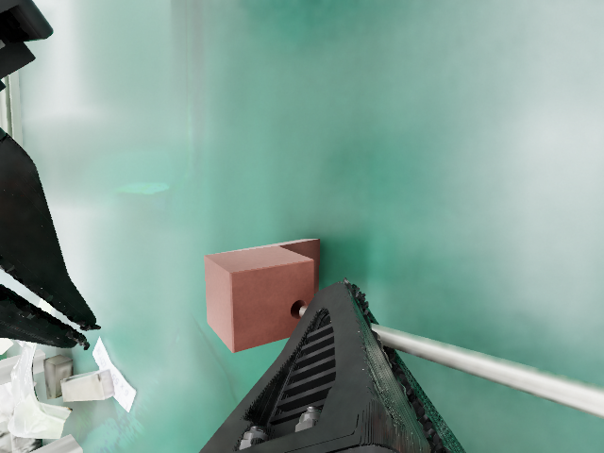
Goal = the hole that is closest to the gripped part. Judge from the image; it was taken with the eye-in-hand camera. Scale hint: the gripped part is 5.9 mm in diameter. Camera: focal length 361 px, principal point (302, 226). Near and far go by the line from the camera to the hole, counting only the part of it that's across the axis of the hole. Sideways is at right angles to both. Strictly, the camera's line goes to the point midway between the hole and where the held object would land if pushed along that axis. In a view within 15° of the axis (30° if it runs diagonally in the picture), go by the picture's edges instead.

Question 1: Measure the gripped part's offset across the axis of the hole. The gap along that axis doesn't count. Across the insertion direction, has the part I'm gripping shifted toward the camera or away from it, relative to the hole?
It has shifted away from the camera.
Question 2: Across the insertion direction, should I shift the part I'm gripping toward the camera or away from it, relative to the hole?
I should shift it toward the camera.
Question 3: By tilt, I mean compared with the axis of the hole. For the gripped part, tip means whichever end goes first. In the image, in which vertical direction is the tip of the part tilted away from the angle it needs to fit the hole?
Down
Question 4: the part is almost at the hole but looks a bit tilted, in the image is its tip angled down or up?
its tip is angled down.
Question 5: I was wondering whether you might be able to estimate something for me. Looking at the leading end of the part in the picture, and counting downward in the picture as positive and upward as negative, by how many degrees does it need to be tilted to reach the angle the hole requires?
-8°
